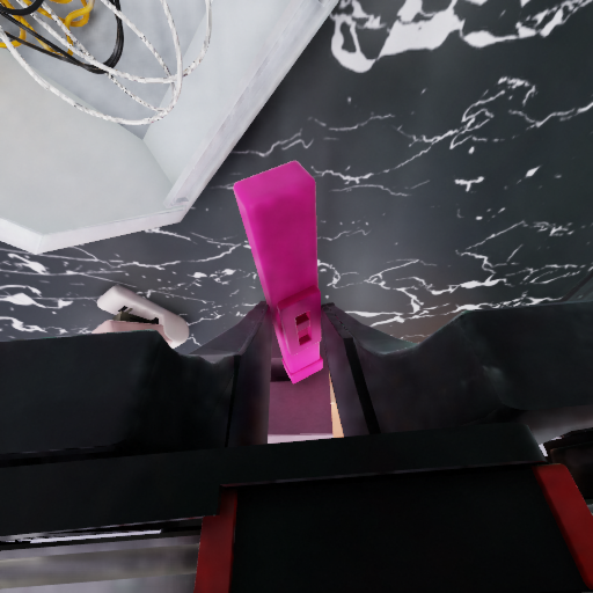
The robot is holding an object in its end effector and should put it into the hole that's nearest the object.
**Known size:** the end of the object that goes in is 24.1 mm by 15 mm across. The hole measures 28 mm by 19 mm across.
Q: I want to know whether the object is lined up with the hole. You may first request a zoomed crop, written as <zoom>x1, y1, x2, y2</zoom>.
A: <zoom>220, 240, 380, 400</zoom>
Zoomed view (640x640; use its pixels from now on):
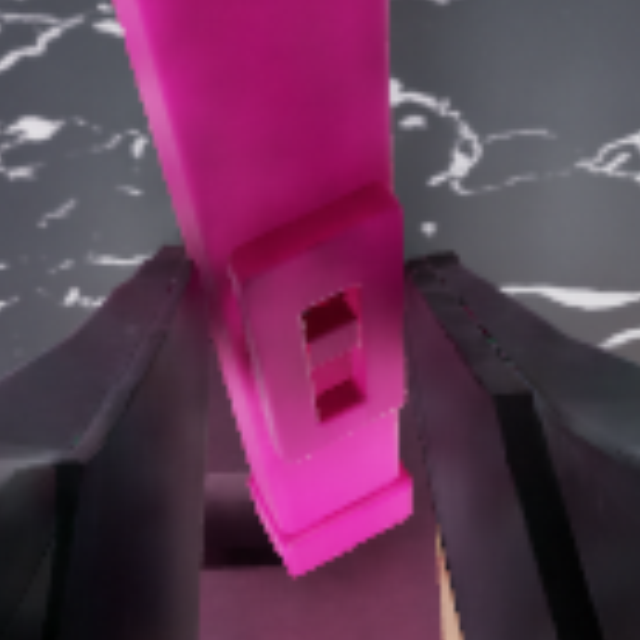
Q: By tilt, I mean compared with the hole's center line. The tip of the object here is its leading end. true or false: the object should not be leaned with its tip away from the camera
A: true
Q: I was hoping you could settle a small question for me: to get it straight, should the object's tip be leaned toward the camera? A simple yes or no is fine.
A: Yes
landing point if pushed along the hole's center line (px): [337, 530]
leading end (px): [334, 511]
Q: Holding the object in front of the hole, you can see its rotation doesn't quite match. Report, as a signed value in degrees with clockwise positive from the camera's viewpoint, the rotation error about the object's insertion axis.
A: -28 degrees
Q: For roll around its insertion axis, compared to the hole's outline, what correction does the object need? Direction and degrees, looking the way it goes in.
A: Clockwise 28°
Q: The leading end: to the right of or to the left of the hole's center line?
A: right
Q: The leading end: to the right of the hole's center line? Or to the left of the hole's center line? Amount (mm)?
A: right, 17.7 mm
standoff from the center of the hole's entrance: 7.7 mm
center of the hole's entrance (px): [234, 519]
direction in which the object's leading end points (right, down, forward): [0.07, 0.54, 0.84]
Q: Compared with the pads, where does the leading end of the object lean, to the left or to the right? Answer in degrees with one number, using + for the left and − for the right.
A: -2
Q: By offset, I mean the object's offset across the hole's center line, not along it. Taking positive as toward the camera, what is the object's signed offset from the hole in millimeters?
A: +7.6 mm
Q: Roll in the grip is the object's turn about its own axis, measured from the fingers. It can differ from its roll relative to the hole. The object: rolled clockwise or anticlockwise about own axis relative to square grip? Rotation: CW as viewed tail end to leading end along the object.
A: anticlockwise
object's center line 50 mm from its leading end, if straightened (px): [306, 356]
